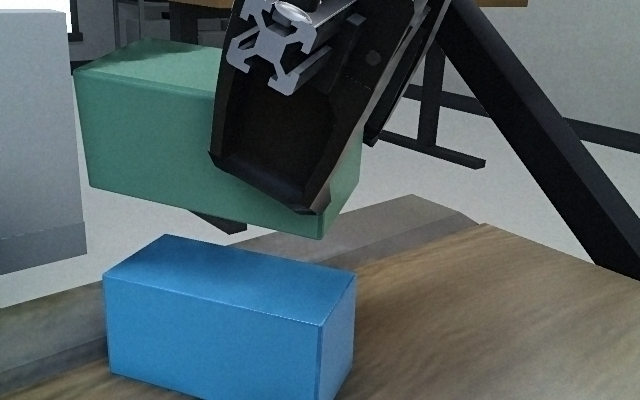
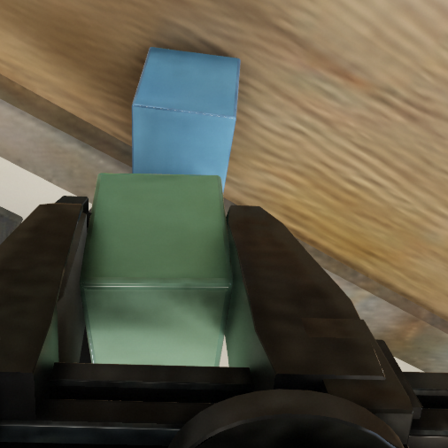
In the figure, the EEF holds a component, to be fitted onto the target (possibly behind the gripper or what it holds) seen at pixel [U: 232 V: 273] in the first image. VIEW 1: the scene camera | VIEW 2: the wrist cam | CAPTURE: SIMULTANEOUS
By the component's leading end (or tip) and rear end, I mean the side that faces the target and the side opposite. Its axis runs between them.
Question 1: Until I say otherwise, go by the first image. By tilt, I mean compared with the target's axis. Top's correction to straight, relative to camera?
10° away from the camera.

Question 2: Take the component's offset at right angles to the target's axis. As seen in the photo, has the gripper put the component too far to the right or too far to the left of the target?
It has put it too far to the left.

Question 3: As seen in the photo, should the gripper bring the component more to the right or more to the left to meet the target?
It should bring it more to the right.

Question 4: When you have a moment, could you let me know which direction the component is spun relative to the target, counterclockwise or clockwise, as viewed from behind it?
Counterclockwise

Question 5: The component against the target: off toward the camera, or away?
away

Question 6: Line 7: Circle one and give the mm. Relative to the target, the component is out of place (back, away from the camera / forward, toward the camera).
Back, away from the camera, 2.6 mm
